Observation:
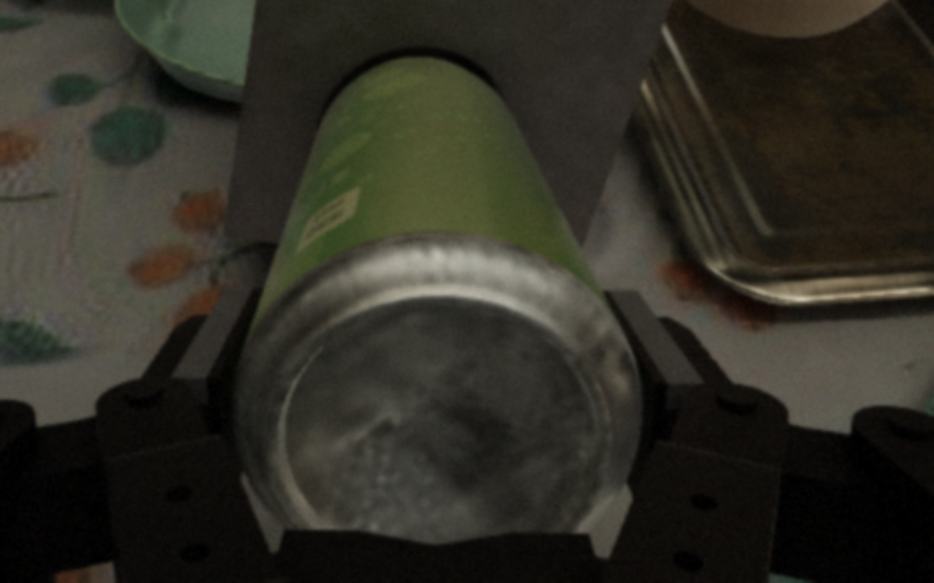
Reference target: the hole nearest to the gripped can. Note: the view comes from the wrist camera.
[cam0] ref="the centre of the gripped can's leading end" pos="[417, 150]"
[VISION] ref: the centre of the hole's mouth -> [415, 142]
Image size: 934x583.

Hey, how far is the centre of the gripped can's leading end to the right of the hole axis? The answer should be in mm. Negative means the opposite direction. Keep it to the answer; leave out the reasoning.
-0.1

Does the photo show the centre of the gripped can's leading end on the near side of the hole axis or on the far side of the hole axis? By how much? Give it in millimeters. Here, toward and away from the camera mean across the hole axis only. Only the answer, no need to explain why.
0.2 mm to the near side

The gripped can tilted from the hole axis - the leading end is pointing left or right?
right

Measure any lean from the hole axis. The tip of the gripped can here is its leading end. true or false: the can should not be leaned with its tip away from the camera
true
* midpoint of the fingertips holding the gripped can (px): [430, 343]
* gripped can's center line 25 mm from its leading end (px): [417, 176]
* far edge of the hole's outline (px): [439, 224]
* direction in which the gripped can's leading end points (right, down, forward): [0.02, -0.32, 0.95]
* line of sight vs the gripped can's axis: 15.9°
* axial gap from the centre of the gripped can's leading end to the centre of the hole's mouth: 5.7 mm
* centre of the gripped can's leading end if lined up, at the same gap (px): [417, 150]
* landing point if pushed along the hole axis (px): [414, 142]
